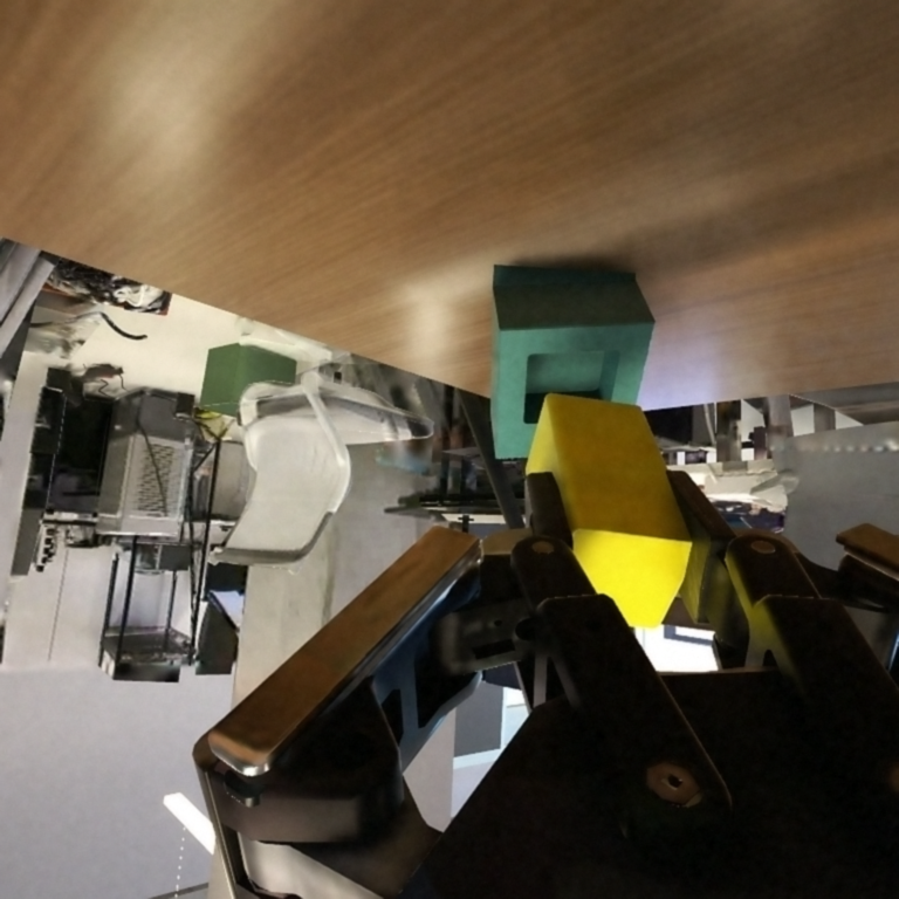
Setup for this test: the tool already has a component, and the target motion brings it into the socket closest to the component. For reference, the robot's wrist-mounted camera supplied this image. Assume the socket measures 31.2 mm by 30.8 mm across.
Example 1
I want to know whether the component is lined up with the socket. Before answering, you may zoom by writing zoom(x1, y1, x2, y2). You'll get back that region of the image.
zoom(310, 250, 800, 740)
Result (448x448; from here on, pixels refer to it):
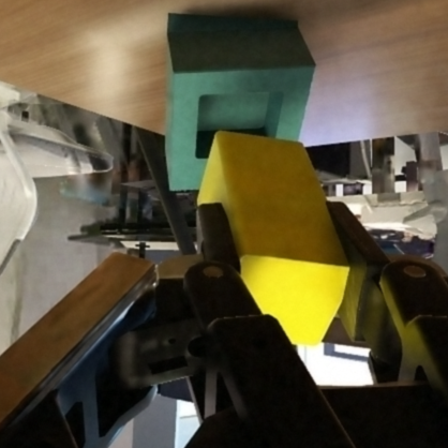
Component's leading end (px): (248,173)
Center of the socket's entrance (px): (237,126)
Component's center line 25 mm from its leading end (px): (260,219)
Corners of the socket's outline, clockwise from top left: (199,94), (284,91), (272,155), (194,159)
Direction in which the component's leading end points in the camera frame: [0.02, -0.57, 0.82]
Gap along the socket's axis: 30.2 mm
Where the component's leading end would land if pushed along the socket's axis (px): (233,117)
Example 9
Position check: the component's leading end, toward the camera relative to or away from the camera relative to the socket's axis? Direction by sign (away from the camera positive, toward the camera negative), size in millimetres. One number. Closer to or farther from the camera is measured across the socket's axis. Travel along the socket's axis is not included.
-4.9
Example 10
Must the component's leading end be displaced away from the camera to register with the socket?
Yes
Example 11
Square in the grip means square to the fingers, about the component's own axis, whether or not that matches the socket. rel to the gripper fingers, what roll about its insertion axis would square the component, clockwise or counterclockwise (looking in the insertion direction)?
counterclockwise
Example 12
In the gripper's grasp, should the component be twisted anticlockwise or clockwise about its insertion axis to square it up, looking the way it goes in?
Anticlockwise
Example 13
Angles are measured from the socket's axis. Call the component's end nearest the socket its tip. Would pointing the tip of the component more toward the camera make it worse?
No
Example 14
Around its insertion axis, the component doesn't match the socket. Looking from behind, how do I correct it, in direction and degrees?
Counter-clockwise by 10.5°
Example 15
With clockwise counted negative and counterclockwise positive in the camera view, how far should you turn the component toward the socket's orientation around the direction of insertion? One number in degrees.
+10.5°
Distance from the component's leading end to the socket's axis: 5.0 mm
